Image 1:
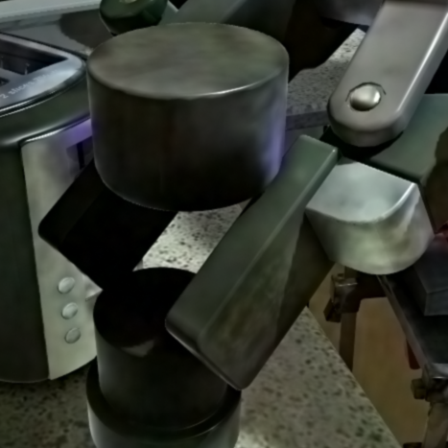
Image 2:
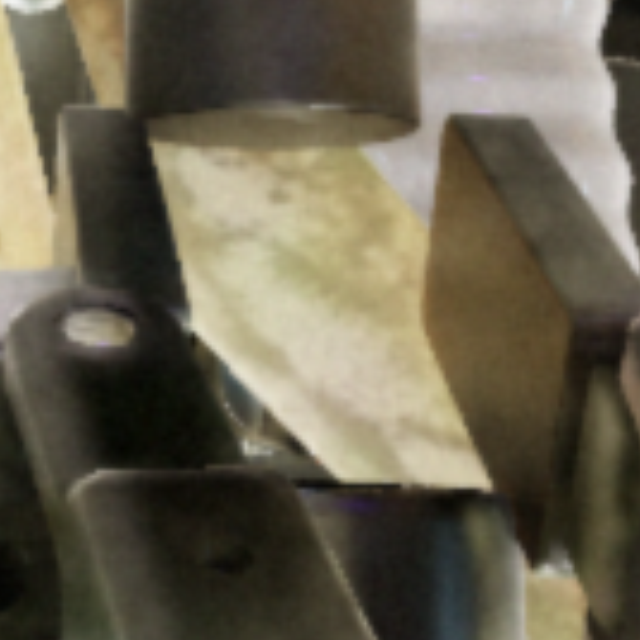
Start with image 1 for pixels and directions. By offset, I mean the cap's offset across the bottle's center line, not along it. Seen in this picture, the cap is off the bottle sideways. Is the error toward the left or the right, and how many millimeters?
Toward the right, 5.2 mm

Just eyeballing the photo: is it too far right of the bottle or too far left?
It's too far right.

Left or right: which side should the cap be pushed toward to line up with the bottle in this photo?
left

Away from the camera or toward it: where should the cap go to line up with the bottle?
Toward it

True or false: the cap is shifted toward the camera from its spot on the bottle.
False
